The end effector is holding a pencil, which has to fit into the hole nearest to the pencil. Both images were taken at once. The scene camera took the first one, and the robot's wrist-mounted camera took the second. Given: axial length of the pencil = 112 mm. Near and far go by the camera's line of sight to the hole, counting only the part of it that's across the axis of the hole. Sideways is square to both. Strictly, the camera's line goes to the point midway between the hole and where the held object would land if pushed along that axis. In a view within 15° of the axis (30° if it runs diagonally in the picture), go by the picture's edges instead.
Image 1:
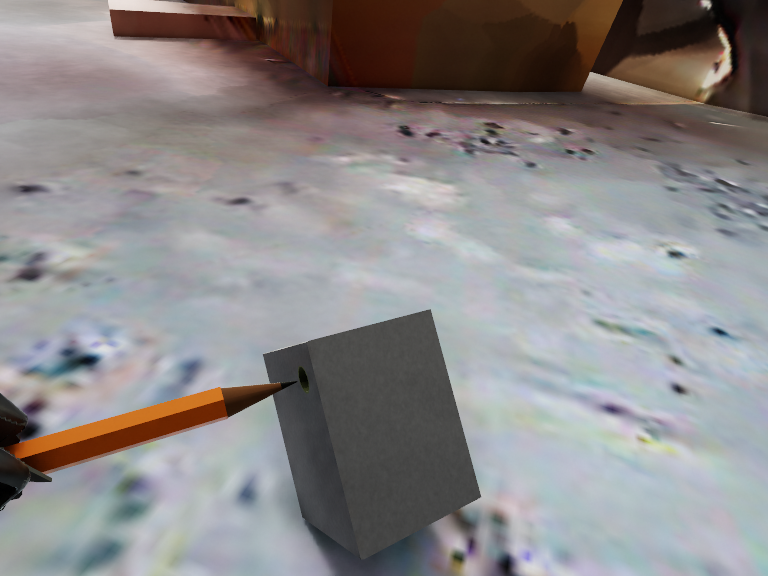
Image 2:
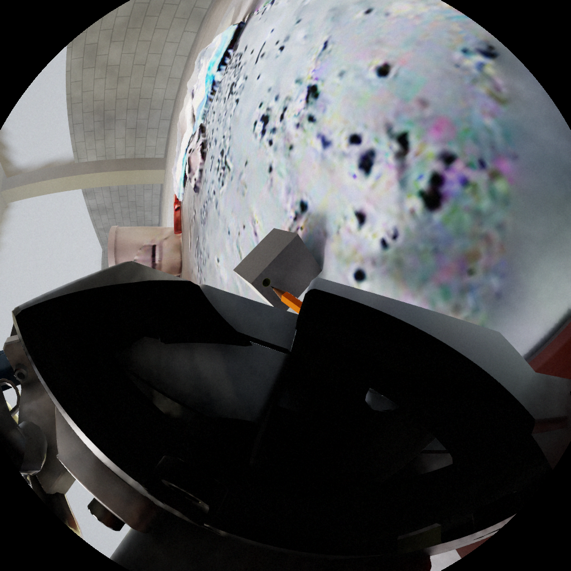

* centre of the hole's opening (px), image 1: (303, 379)
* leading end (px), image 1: (297, 381)
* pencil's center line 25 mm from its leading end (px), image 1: (186, 413)
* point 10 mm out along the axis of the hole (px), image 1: (261, 392)
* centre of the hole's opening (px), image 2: (266, 282)
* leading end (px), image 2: (270, 286)
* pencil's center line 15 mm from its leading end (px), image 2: (283, 295)
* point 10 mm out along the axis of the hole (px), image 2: (273, 287)
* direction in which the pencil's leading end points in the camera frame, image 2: [-0.60, -0.40, 0.69]
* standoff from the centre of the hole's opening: 0.1 mm
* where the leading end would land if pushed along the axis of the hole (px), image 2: (270, 286)
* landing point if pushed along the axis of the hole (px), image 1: (297, 381)

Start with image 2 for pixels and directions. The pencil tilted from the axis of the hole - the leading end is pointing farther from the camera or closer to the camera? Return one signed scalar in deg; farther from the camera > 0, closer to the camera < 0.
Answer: -7.2

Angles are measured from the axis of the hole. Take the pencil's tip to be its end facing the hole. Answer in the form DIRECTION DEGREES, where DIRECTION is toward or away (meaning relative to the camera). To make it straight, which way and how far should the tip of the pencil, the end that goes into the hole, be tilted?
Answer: away 7.2

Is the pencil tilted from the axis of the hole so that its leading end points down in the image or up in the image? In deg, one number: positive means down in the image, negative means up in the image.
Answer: -1.2

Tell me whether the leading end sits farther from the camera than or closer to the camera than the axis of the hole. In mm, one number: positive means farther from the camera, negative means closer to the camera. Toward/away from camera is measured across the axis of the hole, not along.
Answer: 4.6

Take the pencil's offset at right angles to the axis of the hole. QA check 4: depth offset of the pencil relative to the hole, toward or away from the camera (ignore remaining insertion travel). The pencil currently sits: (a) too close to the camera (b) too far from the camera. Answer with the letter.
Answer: b
